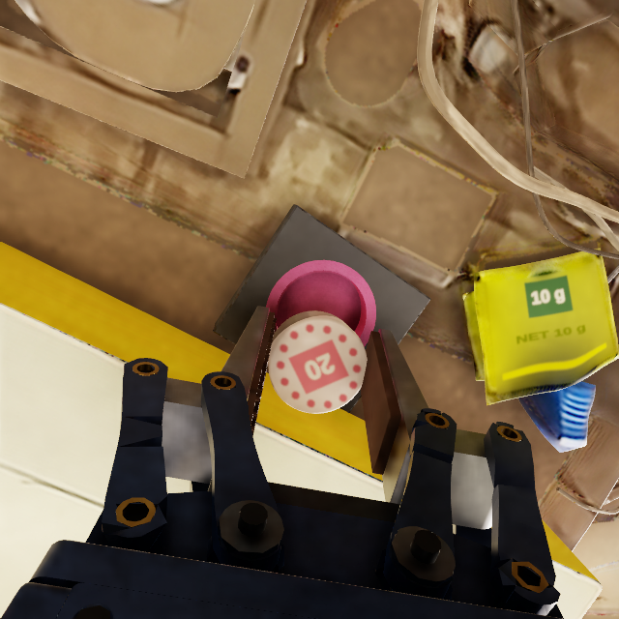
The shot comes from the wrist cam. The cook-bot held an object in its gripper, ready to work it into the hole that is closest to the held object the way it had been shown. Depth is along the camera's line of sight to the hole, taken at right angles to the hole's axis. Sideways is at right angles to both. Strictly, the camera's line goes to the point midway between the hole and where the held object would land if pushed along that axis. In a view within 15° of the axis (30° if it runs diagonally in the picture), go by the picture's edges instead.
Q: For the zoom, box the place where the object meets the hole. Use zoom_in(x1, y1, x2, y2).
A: zoom_in(150, 220, 440, 510)
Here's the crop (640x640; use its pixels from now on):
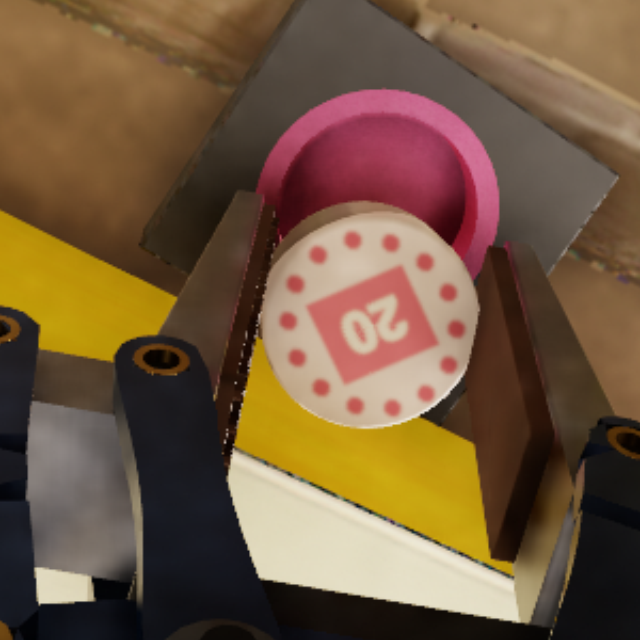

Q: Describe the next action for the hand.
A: Tilt the object's tail end 3 deg farther from the camera, pivoting on its leading end. Shift the object 9.6 mm right and 10.1 mm closer to the camera. Then slide it straight in.

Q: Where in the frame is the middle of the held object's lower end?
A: [360, 300]

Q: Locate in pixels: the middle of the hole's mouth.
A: [378, 212]

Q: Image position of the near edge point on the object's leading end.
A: [316, 212]

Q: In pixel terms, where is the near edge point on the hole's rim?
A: [334, 122]

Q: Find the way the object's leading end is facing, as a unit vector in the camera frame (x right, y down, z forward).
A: [-0.11, -0.16, 0.98]

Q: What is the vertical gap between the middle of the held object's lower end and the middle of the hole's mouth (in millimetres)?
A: 9.1 mm

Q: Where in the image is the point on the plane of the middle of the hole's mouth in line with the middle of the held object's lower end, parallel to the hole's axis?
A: [354, 284]
